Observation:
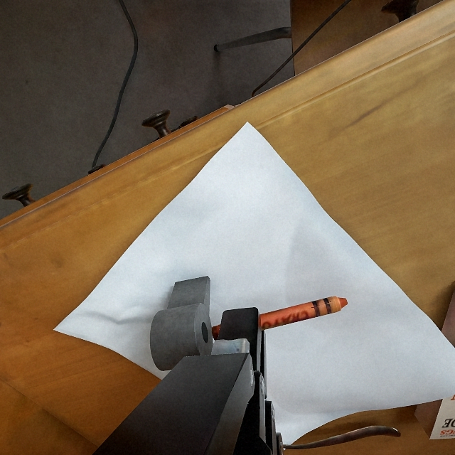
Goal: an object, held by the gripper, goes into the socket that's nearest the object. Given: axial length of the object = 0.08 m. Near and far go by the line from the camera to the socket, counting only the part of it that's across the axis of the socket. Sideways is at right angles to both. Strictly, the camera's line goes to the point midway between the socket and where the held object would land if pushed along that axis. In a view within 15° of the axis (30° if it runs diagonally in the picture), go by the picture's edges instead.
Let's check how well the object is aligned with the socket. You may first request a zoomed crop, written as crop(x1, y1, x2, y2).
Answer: crop(160, 280, 260, 380)
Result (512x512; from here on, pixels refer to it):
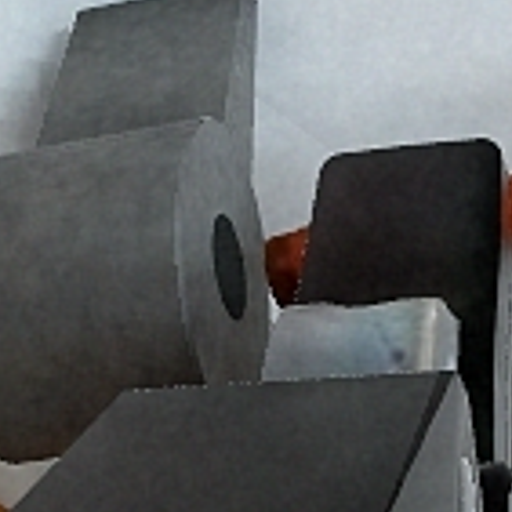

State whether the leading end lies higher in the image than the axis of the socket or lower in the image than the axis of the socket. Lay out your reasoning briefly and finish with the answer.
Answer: Leading end at (274, 275), socket at (229, 266)
Gap along the axis ≈ 4.2 mm
Pushed straight in, it lands at (240, 281)
Its miss has a component of 16.1 px down in the image
Scale that way ≈ 9.23 px/mm
Offset = 16.1 / 9.23 = 1.7 mm
Answer: Lower

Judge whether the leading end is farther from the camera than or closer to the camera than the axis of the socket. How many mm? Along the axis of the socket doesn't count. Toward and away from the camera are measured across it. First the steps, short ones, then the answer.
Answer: Leading end at (274, 275), socket at (229, 266)
Gap along the axis ≈ 4.2 mm
Pushed straight in, it lands at (240, 281)
Its miss has a component of 9.2 px farther from the camera
Scale that way ≈ 2.48 px/mm
Offset = 9.2 / 2.48 = 3.7 mm
Answer: 3.7 mm farther

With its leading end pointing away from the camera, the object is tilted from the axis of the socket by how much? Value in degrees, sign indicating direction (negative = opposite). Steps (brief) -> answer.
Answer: If it were straight, the object would be seen about 75° from end-on
It's seen about 76° from end-on
Its back end leans 76 - 75 = 1° farther from the camera, so its leading end points closer to the camera
Answer: -1

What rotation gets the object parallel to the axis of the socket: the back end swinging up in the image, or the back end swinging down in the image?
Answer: Down

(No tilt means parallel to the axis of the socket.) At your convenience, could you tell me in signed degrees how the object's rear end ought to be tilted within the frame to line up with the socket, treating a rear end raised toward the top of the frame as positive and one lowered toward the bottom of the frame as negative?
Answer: -4°
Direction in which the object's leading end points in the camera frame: [-0.96, 0.27, 0.09]
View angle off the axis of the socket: 73 deg
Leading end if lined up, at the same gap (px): (264, 261)
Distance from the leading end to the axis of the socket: 4.1 mm
